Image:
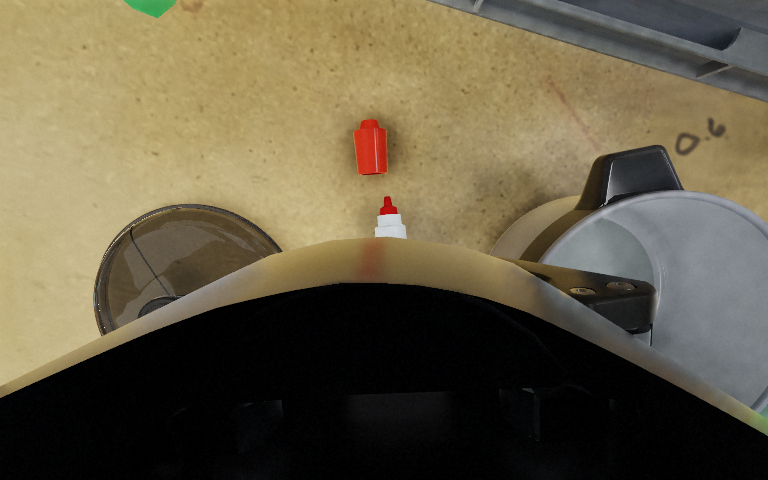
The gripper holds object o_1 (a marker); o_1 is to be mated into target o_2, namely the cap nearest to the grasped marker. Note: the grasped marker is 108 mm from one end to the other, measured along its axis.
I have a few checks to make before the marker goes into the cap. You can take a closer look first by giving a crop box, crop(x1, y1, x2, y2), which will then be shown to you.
crop(350, 160, 450, 260)
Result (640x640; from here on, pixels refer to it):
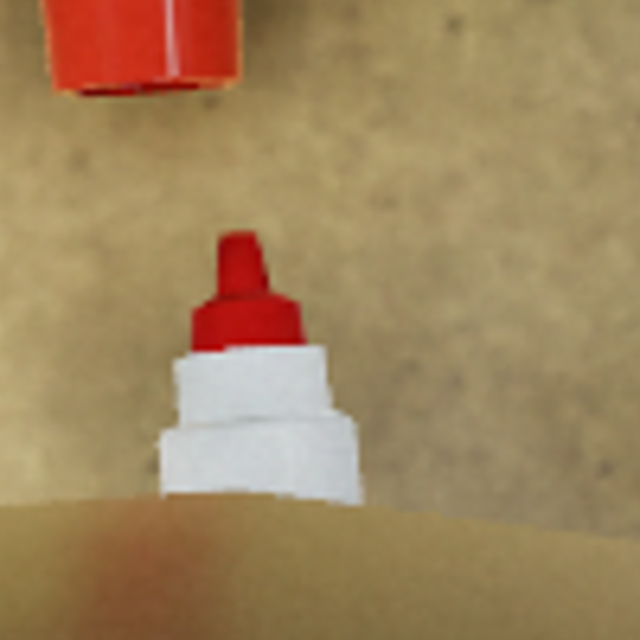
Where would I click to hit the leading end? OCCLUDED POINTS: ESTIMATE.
(238, 234)
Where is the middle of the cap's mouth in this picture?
(147, 88)
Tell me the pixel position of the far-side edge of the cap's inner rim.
(148, 93)
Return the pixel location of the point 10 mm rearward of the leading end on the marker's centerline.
(249, 353)
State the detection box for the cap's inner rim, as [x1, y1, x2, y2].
[69, 81, 224, 95]
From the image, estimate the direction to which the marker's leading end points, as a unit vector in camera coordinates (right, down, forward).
[-0.09, -1.00, 0.00]
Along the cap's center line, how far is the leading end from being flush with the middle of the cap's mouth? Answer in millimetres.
12.8 mm
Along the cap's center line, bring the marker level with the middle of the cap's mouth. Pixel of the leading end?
(227, 77)
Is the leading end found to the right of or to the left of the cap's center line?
Right
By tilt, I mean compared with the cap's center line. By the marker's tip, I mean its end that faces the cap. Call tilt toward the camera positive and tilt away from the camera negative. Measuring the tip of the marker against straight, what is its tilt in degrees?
-9°
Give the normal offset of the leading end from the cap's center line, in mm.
10.3
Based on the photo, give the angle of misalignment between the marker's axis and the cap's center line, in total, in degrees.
9
